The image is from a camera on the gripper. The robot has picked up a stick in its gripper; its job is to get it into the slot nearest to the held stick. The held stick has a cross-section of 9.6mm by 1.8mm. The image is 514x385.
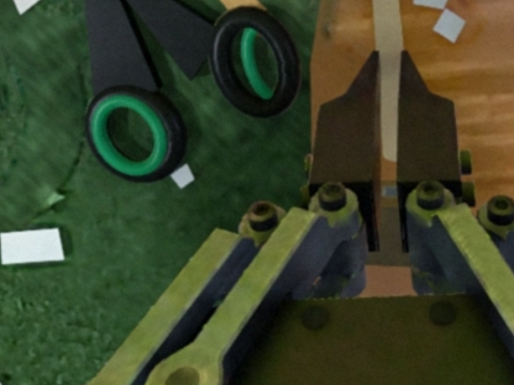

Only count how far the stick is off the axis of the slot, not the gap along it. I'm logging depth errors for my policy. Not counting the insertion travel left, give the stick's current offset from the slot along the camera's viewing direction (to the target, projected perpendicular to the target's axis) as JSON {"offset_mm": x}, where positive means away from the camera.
{"offset_mm": 1.9}
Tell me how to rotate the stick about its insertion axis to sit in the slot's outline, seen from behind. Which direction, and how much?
Clockwise, 6 degrees
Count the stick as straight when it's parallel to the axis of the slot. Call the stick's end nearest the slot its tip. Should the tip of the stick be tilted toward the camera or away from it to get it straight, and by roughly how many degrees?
Toward the camera, 5°
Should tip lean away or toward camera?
toward
